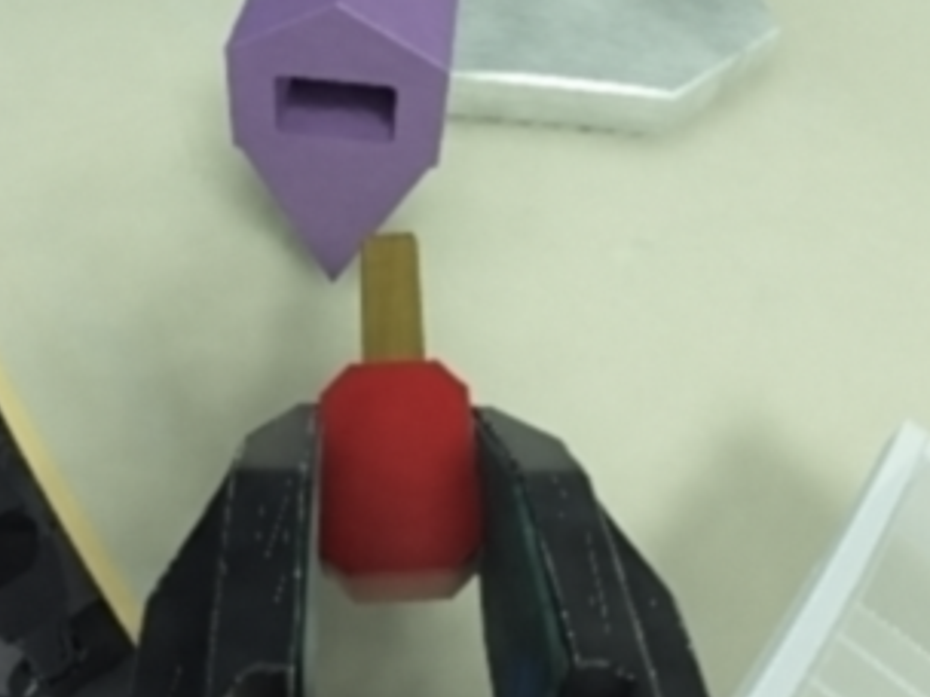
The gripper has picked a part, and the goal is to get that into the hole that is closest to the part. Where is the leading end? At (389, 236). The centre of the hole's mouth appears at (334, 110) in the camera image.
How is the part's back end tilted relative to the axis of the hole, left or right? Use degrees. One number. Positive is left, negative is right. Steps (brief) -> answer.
Leading end at (389, 236)
50 mm back along its center line: (399, 514)
If it were straight, that would be at (347, 521)
The difference has a component of 48.5 px right
At about 7.82 px/mm, that's 48.5 / 7.82 = 6.2 mm
Its back end leans asin(6.2 / 50) = 7° that way, so its leading end points left
So: -7
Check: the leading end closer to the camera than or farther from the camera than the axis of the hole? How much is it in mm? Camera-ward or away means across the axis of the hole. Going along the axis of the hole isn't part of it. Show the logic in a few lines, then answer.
Leading end at (389, 236), hole at (334, 110)
Gap along the axis ≈ 33.5 mm
Pushed straight in, it lands at (409, 106)
Its miss has a component of 17.7 px closer to the camera
Scale that way ≈ 4.08 px/mm
Offset = 17.7 / 4.08 = 4.3 mm
So: 4.3 mm closer
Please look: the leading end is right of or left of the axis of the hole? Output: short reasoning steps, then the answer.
Leading end at (389, 236), hole at (334, 110)
Gap along the axis ≈ 33.5 mm
Pushed straight in, it lands at (409, 106)
Its miss has a component of 72.3 px right
Scale that way ≈ 5.33 px/mm
Offset = 72.3 / 5.33 = 13.6 mm
So: right
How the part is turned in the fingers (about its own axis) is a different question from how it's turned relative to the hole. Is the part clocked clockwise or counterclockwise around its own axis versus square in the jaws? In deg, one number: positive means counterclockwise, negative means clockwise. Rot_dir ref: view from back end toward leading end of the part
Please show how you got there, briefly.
Across its leading end, its midline runs from (362, 237) to (415, 234)
Square in the fingers, that would run from (362, 235) to (415, 236)
So it's rolled about 6° counterclockwise
So: +6
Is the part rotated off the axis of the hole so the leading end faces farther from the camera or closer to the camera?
farther
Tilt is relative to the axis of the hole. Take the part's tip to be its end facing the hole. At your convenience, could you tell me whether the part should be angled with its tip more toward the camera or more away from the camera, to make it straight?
Toward
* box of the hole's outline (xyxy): [273, 74, 397, 144]
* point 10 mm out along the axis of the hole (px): (326, 144)
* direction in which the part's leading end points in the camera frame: [-0.04, -0.77, 0.64]
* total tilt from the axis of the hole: 8°
